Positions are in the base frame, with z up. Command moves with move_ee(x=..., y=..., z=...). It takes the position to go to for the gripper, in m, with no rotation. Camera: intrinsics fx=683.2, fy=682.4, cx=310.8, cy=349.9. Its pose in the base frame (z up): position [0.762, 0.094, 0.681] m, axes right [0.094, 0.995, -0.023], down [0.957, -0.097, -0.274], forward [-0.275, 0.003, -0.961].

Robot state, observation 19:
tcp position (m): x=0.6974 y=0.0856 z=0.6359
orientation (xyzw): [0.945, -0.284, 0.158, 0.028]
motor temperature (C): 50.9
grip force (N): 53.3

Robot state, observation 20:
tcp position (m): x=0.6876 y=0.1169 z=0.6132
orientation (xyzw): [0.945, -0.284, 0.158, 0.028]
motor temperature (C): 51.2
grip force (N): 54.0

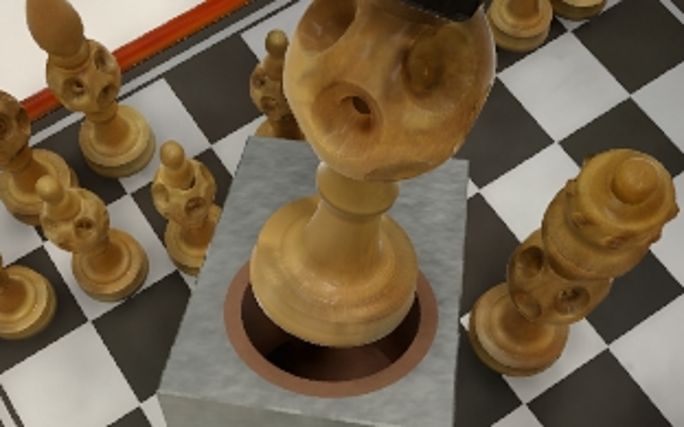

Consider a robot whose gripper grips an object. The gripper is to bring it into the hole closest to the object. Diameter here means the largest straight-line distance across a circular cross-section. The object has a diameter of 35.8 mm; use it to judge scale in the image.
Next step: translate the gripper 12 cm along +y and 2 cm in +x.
move_ee(x=0.7076, y=0.2369, z=0.6132)
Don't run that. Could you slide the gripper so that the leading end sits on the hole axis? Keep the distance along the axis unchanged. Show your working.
Now at x=0.6876 y=0.1169 z=0.6132
Move by x=-0.0002 y=0.0001 z=-0.0001
x: 0.6876 - 0.0002 = 0.6874
y: 0.1169 + 0.0001 = 0.1170
z: 0.6132 - 0.0001 = 0.6131
So: move_ee(x=0.6874, y=0.1170, z=0.6131)
